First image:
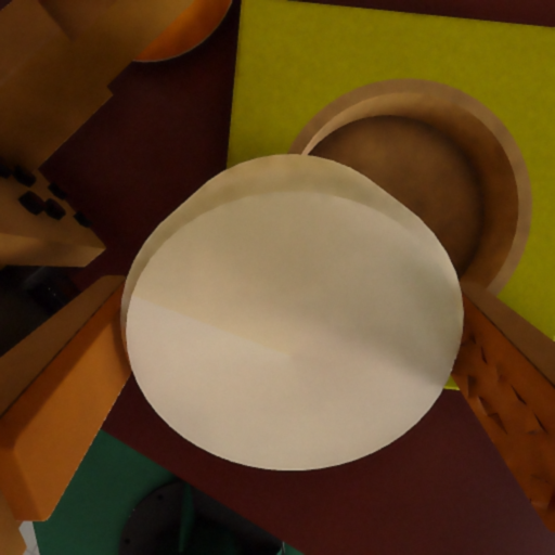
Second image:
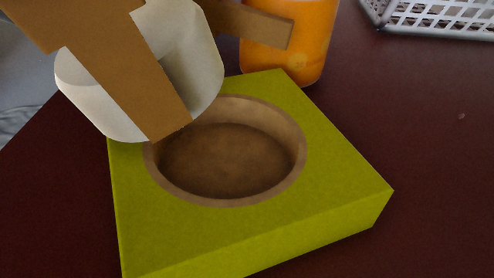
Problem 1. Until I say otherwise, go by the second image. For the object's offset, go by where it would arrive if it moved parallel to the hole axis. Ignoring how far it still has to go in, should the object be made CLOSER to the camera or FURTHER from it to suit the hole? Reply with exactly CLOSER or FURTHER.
CLOSER

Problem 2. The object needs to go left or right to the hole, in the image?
Right

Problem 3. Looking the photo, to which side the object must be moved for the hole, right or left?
Right

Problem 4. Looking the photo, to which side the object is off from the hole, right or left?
Left

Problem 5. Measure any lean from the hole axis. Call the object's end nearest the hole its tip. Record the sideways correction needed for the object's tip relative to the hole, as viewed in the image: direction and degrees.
Left, 18°

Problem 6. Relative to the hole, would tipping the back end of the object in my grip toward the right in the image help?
Yes

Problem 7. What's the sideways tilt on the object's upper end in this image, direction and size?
Left, 18°

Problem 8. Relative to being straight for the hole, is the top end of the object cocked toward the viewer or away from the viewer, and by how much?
Toward the viewer, 6°

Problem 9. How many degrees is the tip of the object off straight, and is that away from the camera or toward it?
6°, away from the camera

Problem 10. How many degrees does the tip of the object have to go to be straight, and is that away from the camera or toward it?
6°, toward the camera
